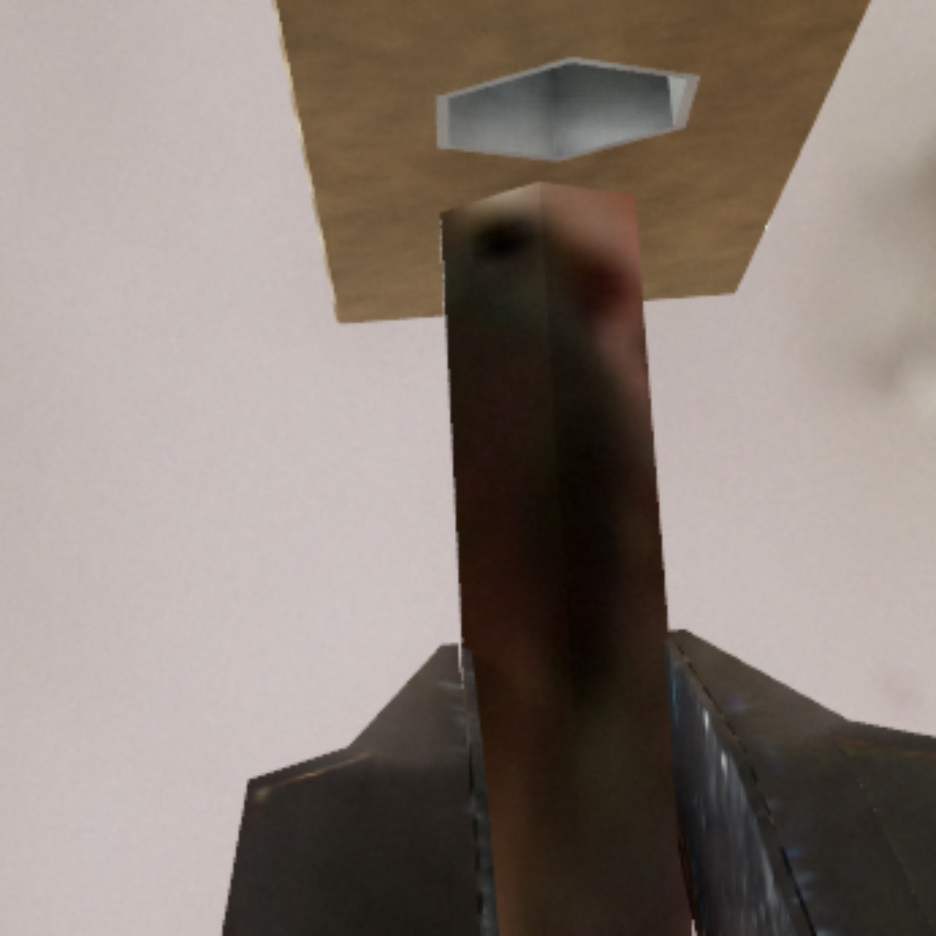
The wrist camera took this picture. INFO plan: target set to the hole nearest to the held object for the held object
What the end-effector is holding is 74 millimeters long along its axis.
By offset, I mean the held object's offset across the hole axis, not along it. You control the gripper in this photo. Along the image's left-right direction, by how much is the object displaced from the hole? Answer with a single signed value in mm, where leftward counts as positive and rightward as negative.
+2.7 mm
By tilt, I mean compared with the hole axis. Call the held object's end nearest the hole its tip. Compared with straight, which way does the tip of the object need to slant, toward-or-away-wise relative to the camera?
Toward the camera
